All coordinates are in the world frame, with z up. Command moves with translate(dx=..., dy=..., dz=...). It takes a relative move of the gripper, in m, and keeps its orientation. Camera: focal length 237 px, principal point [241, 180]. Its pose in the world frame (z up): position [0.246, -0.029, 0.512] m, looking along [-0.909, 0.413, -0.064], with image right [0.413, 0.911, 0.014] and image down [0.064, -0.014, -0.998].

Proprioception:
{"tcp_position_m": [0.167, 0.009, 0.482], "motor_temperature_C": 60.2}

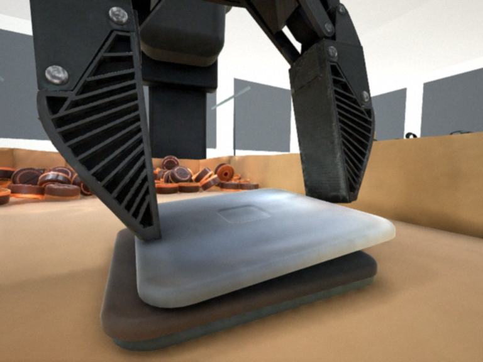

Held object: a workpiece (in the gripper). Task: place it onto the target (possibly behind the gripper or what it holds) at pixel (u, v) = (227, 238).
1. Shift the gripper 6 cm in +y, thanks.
translate(dx=0.000, dy=0.060, dz=0.000)
